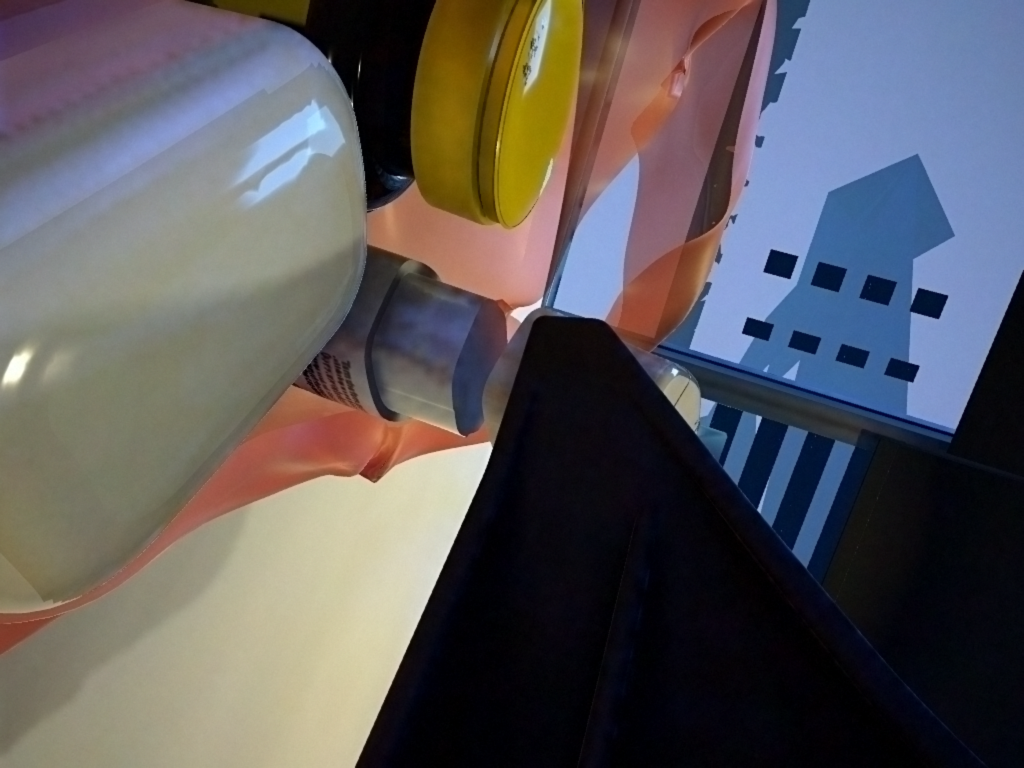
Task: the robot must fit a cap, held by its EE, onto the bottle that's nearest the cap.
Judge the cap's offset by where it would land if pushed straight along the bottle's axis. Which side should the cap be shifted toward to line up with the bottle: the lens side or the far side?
the lens side

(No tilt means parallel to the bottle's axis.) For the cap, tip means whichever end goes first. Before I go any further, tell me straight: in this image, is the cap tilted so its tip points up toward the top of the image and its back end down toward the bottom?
Yes

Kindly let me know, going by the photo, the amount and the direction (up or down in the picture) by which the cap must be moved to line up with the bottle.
Up, 0.6 mm

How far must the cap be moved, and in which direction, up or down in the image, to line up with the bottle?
0.6 mm up

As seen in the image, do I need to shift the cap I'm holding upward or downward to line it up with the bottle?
upward

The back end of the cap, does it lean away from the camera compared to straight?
No

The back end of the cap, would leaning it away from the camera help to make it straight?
Yes
